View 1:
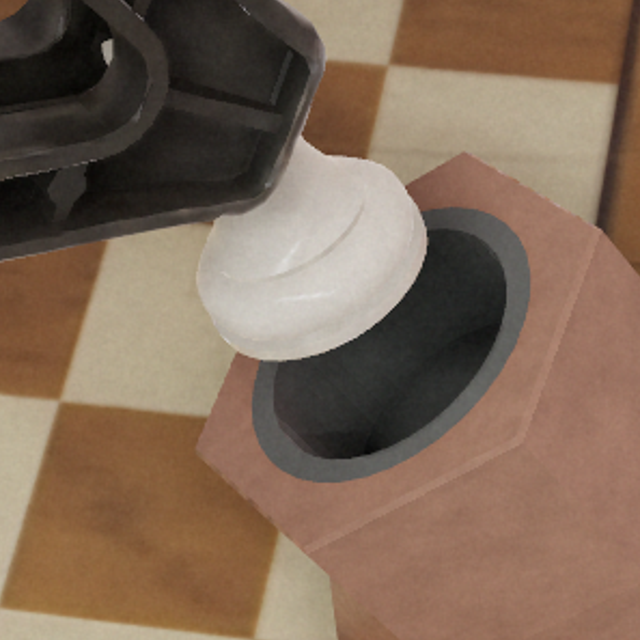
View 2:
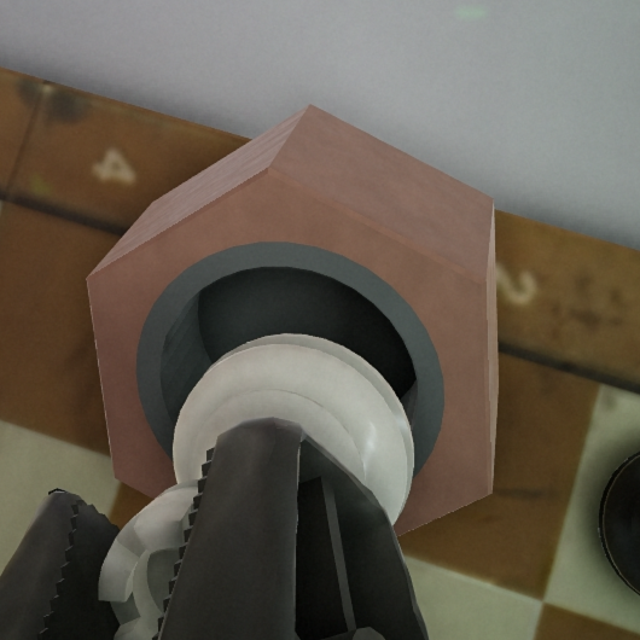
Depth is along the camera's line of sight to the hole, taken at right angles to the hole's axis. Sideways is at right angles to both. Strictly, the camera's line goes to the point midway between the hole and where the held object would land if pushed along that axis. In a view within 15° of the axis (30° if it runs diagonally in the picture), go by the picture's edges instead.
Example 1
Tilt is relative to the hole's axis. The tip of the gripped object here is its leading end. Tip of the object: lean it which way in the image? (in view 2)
Left
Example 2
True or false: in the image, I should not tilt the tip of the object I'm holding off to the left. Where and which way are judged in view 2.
False
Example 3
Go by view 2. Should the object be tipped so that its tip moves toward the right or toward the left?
Its tip should move toward the left.
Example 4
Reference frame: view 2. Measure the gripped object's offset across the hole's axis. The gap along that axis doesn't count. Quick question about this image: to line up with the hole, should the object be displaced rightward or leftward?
It should be displaced leftward.
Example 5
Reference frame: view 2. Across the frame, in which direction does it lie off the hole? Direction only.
right
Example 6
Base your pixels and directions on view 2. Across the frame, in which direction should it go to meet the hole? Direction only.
left
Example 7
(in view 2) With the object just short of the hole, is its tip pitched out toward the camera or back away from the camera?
Back away from the camera
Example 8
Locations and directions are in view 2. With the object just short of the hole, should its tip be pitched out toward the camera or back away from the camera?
Out toward the camera
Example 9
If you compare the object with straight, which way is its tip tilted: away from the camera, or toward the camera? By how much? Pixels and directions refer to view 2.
Away from the camera, 8 degrees
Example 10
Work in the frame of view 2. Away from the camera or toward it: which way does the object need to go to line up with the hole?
away
